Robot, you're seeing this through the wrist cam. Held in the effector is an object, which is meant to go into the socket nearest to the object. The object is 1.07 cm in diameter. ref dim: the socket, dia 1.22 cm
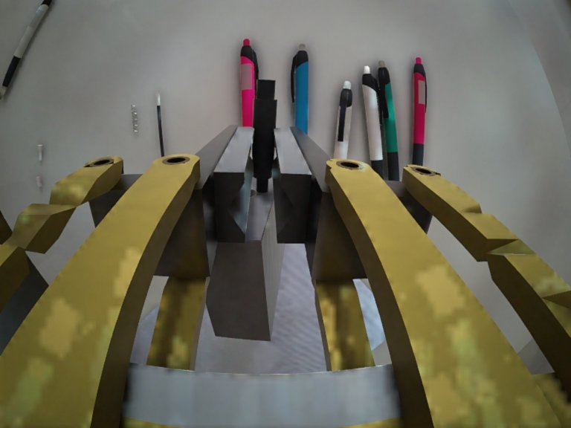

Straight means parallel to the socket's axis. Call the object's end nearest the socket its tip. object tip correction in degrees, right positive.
5
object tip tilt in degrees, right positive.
-5
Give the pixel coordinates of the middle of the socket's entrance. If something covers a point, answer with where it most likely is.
[244, 193]
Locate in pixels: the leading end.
[262, 190]
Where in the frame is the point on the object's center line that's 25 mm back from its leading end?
[263, 141]
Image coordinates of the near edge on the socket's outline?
[244, 198]
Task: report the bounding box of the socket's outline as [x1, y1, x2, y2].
[232, 189, 256, 198]
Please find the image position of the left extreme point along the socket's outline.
[232, 194]
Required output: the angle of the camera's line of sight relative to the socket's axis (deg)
68°
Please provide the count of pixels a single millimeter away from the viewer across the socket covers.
0.7
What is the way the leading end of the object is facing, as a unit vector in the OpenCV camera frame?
[-0.06, 0.89, 0.44]
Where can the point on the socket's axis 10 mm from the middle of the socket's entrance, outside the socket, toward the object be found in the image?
[242, 174]
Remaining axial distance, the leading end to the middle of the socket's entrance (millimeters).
0.8 mm
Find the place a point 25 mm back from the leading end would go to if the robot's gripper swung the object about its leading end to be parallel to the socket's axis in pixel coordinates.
[259, 141]
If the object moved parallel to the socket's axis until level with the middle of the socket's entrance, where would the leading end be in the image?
[262, 192]
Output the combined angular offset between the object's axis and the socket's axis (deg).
5°
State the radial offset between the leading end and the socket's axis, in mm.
9.0 mm
